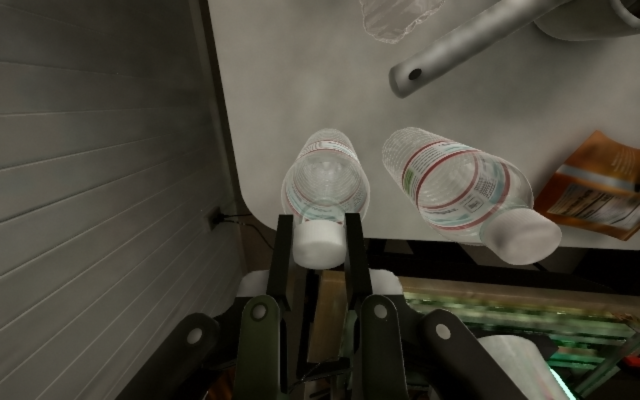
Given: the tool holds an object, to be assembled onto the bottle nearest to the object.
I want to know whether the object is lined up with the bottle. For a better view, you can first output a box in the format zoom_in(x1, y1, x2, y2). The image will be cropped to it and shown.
zoom_in(270, 180, 370, 280)
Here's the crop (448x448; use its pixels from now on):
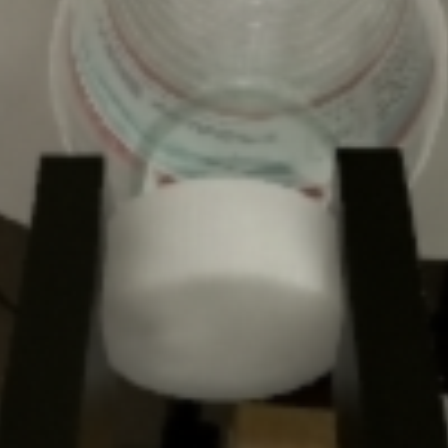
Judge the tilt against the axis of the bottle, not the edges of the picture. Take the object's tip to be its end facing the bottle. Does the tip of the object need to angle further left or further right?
Further right
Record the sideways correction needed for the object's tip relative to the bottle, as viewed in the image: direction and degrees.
Right, 5°
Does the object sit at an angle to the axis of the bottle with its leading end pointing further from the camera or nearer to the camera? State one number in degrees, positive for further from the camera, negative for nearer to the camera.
-20
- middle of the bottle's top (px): (240, 193)
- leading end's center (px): (222, 254)
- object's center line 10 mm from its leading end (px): (222, 335)
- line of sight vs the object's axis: 56°
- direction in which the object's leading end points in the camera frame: [0.00, -0.72, 0.70]
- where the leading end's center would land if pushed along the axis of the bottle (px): (228, 192)
